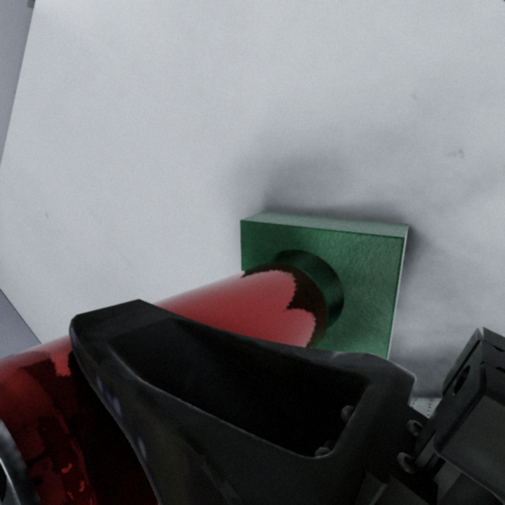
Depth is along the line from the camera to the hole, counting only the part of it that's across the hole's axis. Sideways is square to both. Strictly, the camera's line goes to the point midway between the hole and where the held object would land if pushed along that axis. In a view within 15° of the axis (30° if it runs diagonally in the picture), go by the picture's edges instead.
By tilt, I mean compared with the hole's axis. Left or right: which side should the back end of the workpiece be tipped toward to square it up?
Right
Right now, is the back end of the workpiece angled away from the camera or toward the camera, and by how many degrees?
Toward the camera, 4 degrees
